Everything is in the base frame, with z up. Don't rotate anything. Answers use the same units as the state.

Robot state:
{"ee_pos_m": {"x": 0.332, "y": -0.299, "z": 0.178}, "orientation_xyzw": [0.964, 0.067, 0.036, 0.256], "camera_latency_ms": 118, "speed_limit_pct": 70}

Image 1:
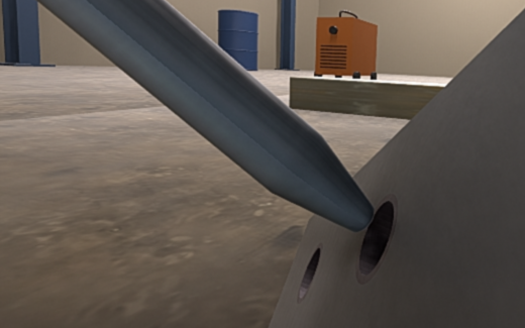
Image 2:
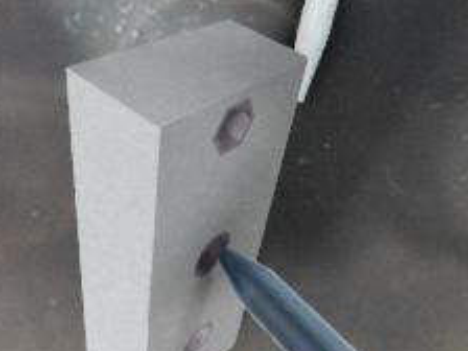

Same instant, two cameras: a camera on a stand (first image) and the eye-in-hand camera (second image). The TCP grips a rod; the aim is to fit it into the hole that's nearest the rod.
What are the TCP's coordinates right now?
{"x": 0.332, "y": -0.299, "z": 0.178}
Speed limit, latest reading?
70%
